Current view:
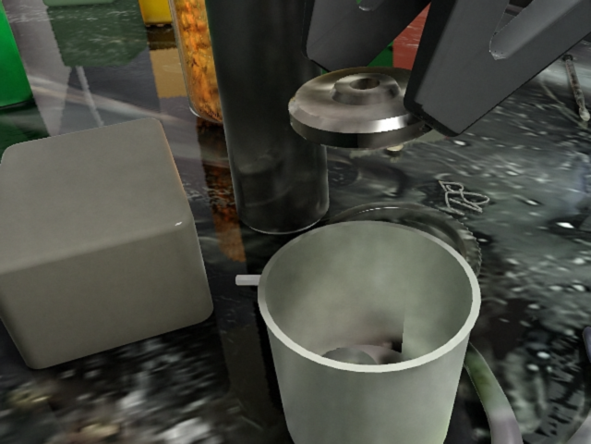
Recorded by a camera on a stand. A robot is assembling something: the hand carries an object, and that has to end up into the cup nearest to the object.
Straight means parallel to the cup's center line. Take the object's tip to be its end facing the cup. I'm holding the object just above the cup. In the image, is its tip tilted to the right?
Yes
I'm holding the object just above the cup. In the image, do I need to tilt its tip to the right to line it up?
No
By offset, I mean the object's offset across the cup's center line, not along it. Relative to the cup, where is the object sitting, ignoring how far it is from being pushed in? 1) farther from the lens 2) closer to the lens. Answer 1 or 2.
2
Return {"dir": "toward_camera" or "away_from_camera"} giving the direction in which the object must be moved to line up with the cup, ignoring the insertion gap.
{"dir": "away_from_camera"}
